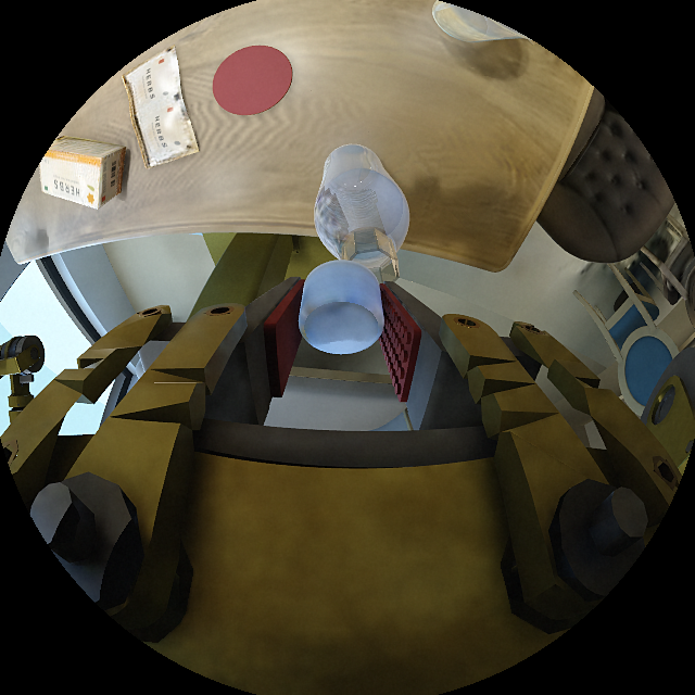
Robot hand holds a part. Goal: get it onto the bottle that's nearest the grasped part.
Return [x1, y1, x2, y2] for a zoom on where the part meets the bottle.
[210, 170, 430, 390]
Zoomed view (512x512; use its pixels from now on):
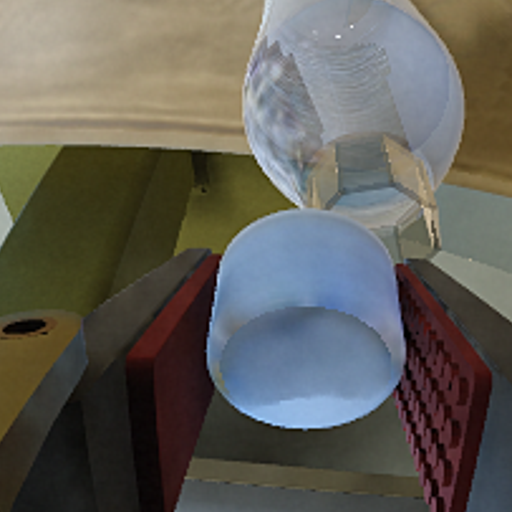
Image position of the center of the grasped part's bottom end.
[306, 281]
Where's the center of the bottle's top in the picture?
[376, 238]
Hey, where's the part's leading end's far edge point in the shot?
[314, 345]
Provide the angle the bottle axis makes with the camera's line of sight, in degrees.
37 deg
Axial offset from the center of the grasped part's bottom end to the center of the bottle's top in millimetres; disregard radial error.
10.2 mm
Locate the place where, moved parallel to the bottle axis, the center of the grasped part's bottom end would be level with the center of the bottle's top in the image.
[306, 247]
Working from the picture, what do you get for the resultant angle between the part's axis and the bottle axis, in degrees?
3 deg
